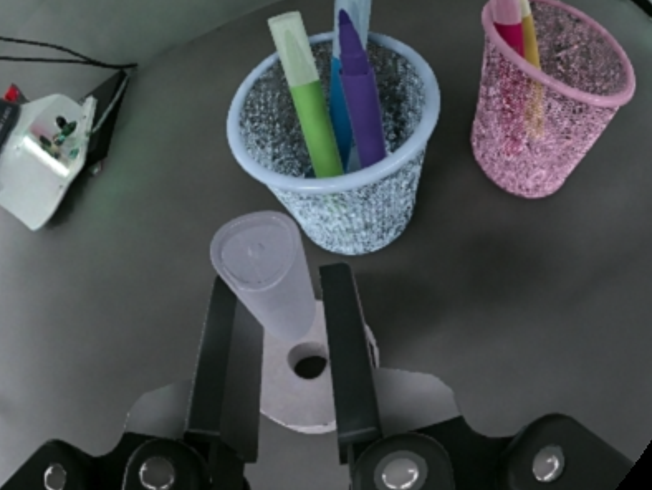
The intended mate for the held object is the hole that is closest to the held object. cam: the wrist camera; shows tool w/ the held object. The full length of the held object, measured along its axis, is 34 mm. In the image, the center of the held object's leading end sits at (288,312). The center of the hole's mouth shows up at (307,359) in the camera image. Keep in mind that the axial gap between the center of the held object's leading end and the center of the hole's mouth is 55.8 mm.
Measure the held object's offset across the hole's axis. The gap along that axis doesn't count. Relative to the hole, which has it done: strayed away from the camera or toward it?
toward
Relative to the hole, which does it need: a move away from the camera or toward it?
away
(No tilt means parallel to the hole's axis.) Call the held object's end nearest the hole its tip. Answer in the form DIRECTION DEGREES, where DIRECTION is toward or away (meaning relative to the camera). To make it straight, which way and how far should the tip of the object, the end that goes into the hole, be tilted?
toward 8
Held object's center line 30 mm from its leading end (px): (260,258)
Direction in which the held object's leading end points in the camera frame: [0.17, 0.62, 0.77]
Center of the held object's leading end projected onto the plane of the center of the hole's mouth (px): (310,369)
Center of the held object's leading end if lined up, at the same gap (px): (285,297)
